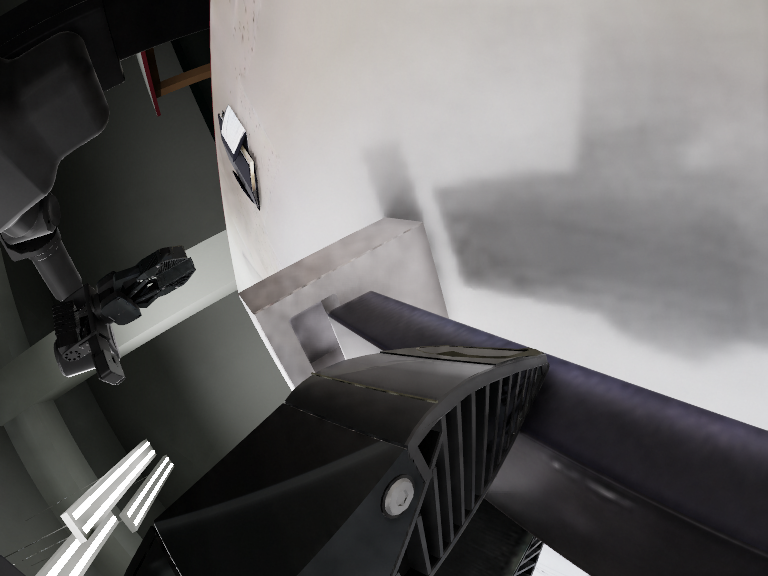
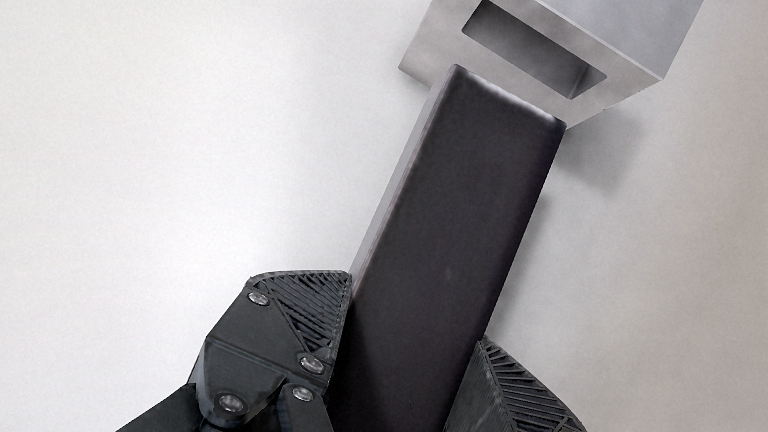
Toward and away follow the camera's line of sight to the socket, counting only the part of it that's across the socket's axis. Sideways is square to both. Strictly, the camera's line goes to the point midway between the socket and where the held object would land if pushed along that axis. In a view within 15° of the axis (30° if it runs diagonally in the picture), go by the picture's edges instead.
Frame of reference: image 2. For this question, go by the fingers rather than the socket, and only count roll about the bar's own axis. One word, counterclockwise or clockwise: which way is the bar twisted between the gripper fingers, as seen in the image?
clockwise

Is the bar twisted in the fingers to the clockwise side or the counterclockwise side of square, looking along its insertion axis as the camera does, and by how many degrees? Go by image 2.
the clockwise side, 5 degrees

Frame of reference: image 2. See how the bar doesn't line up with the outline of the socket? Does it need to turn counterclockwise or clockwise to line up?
counterclockwise

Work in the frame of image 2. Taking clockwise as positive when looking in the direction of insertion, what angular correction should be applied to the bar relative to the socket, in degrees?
-3°

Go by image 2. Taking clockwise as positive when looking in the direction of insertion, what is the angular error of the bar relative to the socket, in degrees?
3°

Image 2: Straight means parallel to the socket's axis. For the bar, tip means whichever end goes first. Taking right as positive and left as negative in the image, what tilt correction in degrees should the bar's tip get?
6°

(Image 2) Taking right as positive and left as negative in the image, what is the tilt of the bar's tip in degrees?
-6°

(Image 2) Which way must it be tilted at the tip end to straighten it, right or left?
right

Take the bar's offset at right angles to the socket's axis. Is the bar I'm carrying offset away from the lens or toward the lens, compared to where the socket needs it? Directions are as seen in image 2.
It's offset away from the lens.

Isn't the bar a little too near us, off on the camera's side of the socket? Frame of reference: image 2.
No

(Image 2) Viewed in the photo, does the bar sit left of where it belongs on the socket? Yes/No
Yes
